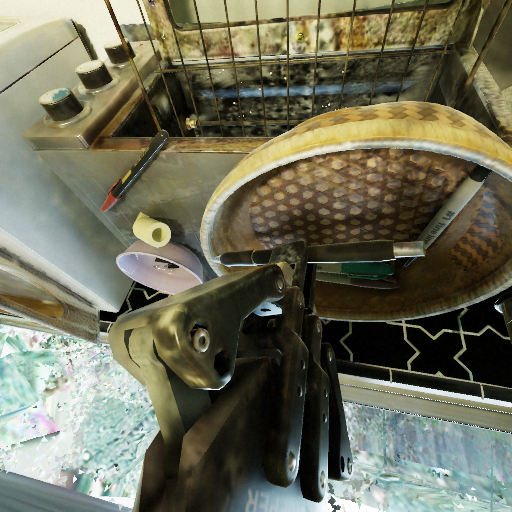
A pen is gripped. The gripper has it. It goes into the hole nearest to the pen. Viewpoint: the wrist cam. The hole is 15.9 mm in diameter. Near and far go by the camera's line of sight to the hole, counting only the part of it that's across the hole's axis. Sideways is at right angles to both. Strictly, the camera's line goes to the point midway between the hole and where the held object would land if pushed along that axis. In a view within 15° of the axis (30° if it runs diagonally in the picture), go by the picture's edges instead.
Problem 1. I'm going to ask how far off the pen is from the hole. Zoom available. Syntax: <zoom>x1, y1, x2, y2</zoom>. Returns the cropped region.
<zoom>130, 190, 260, 320</zoom>
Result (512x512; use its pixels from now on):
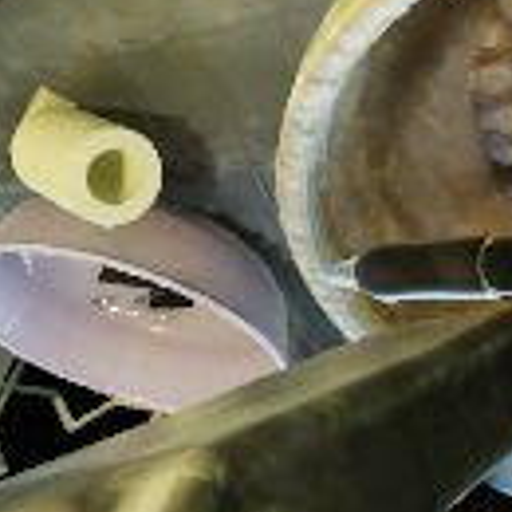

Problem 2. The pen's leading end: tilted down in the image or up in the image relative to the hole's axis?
Down

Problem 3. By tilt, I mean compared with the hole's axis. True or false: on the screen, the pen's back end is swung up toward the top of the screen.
True
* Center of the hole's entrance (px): [115, 177]
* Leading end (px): [322, 275]
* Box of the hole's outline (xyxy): [86, 148, 142, 205]
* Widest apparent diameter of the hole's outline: 59 px
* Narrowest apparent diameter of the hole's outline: 55 px
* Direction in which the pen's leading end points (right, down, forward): [-0.76, 0.04, 0.65]
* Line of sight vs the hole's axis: 26°
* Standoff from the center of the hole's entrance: 99.9 mm
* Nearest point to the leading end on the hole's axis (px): [323, 273]
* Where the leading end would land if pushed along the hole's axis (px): [114, 178]
